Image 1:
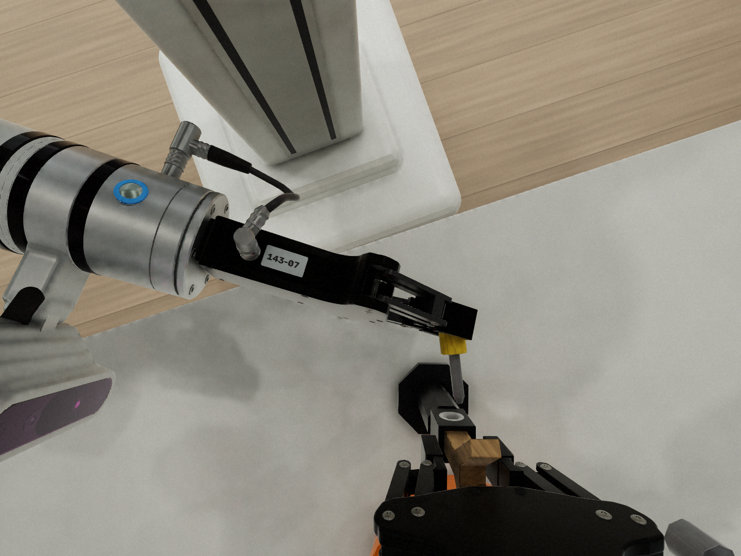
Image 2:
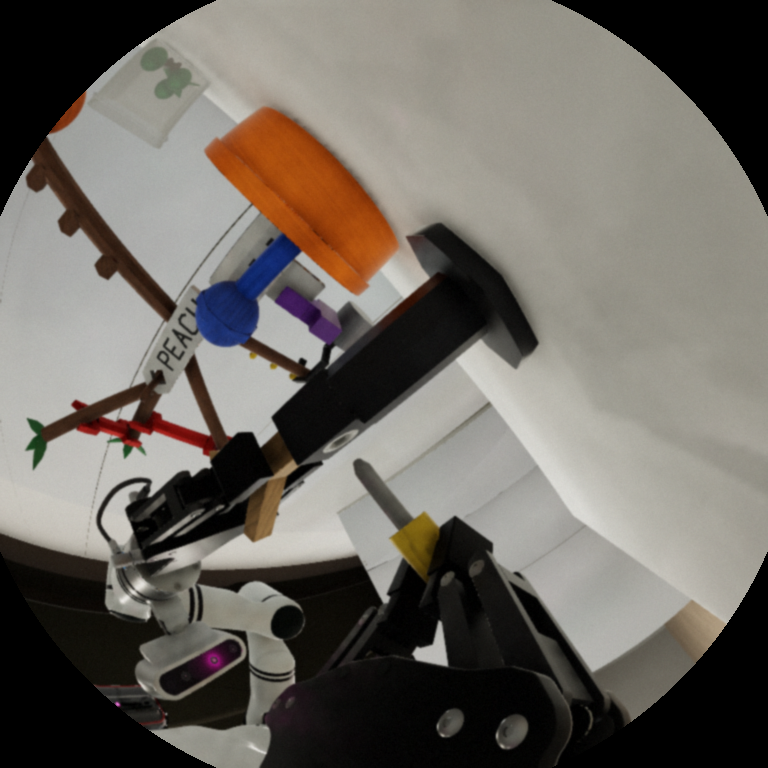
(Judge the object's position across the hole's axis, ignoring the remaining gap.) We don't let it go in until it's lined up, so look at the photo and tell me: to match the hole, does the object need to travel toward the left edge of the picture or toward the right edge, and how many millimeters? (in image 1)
Toward the left edge, 4.5 mm

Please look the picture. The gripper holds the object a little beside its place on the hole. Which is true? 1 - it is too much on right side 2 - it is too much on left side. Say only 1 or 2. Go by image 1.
1

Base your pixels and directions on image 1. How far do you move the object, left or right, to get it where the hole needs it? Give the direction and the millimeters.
4.5 mm left

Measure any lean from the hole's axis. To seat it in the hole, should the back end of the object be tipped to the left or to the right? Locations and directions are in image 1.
right

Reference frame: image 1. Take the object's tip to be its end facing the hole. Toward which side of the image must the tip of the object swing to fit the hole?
Left

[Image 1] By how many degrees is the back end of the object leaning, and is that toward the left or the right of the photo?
7°, toward the left.

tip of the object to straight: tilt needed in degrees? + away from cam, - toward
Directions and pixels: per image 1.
+5°
